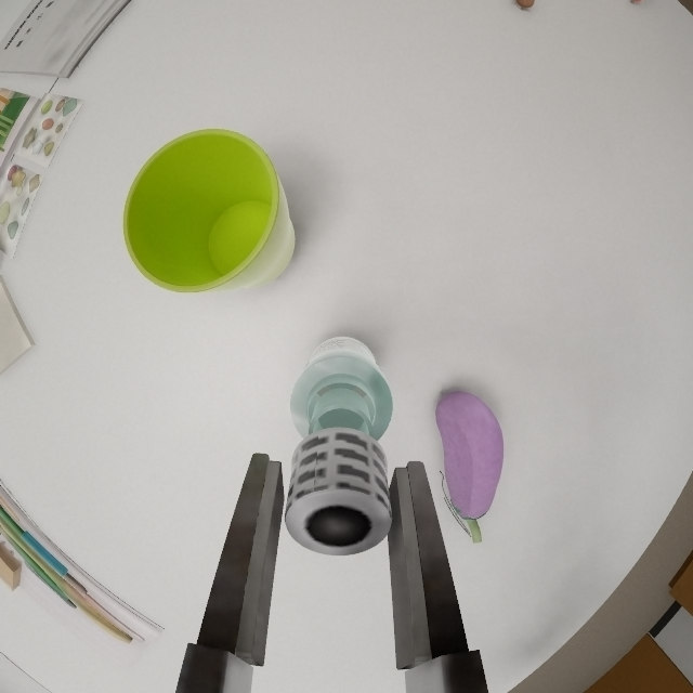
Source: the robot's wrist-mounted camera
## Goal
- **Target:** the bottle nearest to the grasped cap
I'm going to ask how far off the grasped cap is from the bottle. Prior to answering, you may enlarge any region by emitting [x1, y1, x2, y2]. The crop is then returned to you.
[260, 300, 490, 530]
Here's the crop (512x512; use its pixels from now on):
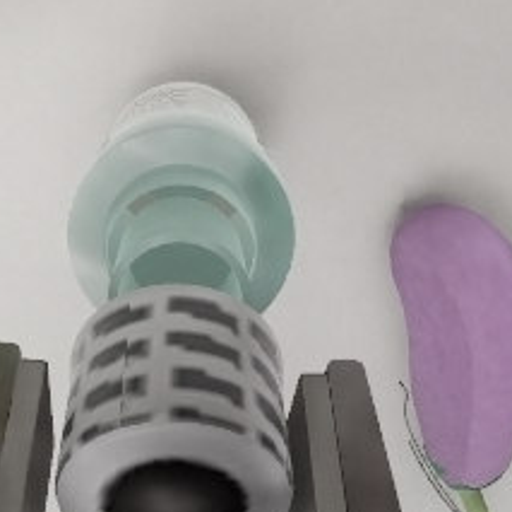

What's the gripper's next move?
Swing the grasped cap's tail end 13.7° closer to the camera, pivoting on its leading end. Move the grasped cap 6 mm closer to the camera. Then guide it straight on.

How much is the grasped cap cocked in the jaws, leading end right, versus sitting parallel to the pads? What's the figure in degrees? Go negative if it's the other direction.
0.5

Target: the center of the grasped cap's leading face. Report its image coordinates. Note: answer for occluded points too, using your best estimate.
(176, 371)

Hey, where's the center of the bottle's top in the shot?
(179, 301)

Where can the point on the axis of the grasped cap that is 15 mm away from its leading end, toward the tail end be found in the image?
(174, 453)

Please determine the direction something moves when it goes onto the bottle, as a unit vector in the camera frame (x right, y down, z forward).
[-0.01, -0.11, 0.99]

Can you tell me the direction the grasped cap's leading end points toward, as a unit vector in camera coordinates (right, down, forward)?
[0.00, -0.34, 0.94]

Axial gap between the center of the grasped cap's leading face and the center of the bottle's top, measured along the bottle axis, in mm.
10 mm

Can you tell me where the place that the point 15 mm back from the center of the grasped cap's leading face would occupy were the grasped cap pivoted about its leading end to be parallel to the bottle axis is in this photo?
(174, 429)

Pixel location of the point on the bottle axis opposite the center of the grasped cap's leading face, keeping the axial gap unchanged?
(179, 328)

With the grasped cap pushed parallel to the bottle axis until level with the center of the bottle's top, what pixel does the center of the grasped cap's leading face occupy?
(177, 342)

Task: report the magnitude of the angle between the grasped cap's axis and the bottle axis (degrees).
13.7
